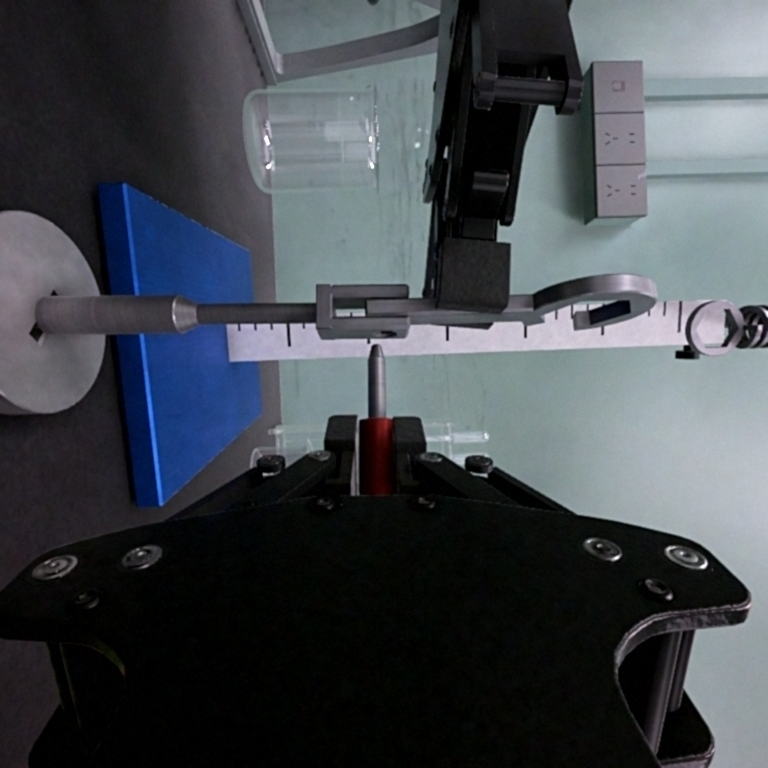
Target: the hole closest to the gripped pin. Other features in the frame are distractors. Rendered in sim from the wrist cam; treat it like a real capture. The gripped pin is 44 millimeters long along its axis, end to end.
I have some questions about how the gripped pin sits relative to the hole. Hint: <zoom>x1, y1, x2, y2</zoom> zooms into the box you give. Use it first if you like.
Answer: <zoom>290, 310, 440, 460</zoom>
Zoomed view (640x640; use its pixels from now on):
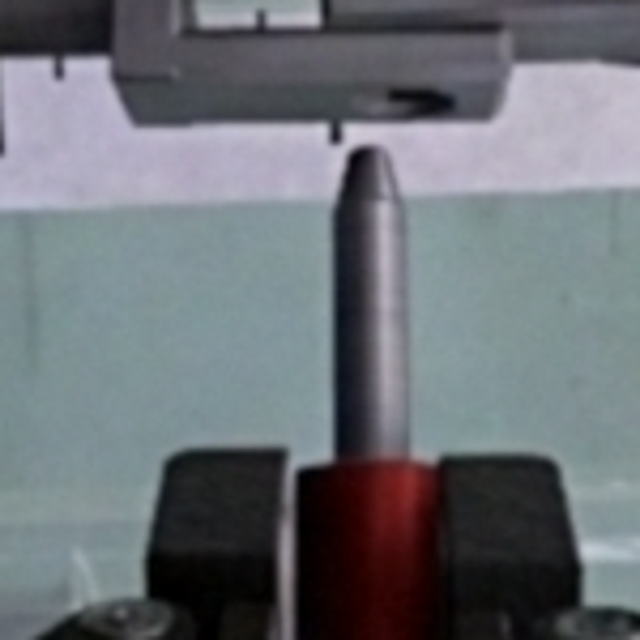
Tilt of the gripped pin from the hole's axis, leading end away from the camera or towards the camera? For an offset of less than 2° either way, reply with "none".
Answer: Away
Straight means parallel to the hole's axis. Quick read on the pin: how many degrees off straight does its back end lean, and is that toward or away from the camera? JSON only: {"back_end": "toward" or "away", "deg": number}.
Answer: {"back_end": "toward", "deg": 4}
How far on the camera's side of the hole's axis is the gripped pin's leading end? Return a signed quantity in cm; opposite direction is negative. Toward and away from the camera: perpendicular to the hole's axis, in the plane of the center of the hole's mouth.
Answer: 0.01
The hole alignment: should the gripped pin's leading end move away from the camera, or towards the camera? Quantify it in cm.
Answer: Away, 0.01 cm
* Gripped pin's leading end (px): (368, 149)
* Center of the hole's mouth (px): (404, 101)
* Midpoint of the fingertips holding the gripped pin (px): (365, 575)
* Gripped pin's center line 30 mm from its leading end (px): (373, 601)
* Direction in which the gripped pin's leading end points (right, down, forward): [-0.02, -0.97, 0.24]
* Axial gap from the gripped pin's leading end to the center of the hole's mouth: 0.33 cm
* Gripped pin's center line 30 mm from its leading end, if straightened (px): (373, 603)
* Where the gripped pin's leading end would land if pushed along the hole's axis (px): (367, 101)
